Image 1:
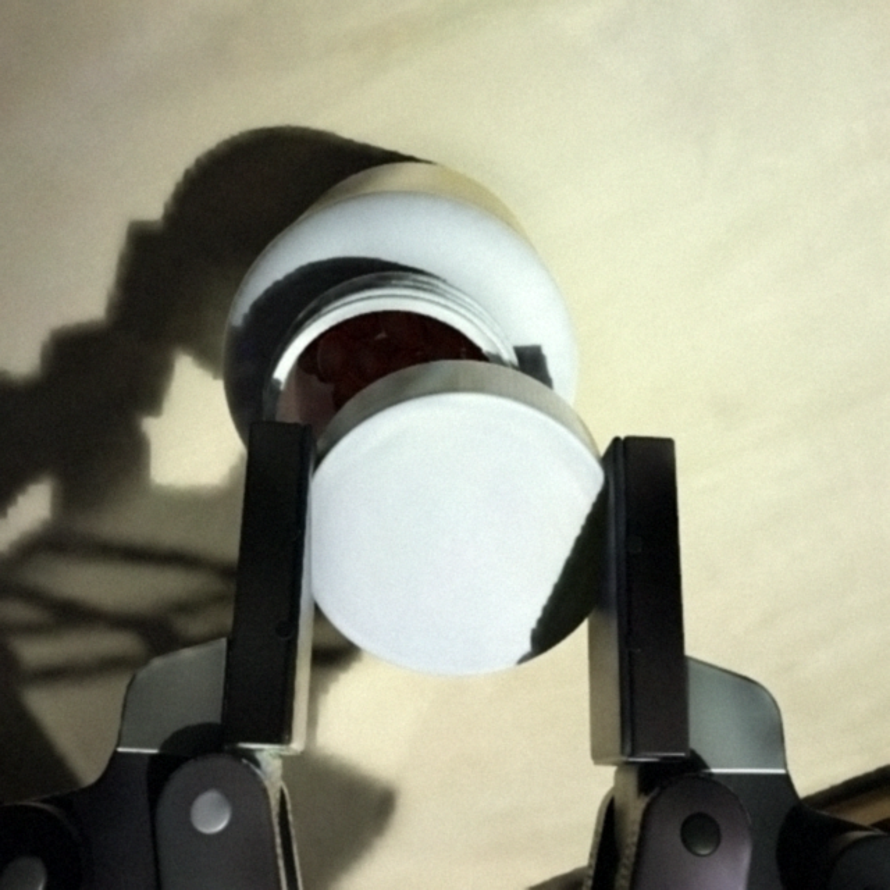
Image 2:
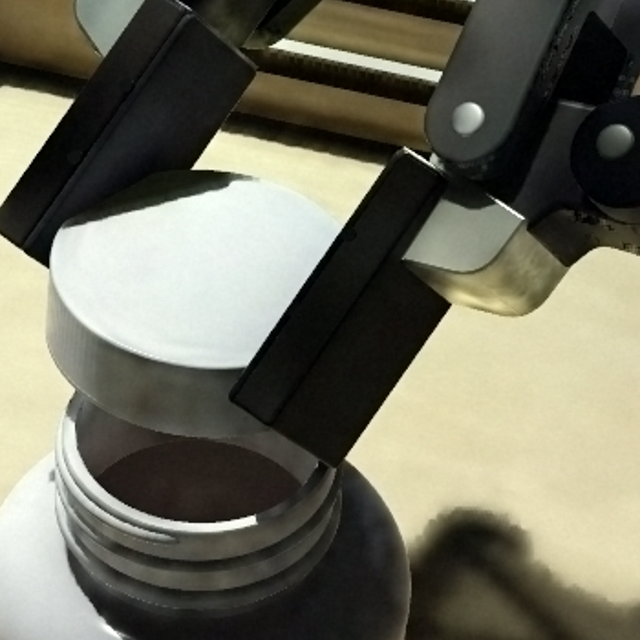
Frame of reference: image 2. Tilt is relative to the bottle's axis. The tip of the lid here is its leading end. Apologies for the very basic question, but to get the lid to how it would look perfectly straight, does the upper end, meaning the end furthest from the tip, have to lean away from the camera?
No
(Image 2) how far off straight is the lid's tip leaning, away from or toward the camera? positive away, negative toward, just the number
-4°
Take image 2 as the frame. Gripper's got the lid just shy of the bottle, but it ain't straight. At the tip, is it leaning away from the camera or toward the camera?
Toward
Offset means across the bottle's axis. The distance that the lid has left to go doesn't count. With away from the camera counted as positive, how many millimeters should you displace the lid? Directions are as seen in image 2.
-12.6 mm
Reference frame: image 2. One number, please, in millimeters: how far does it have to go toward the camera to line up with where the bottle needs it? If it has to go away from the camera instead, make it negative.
+12.6 mm
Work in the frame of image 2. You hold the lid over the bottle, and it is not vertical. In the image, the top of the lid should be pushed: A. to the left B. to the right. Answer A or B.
A
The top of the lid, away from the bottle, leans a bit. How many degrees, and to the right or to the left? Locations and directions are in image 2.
3° to the right
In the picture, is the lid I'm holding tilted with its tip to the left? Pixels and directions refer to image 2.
Yes
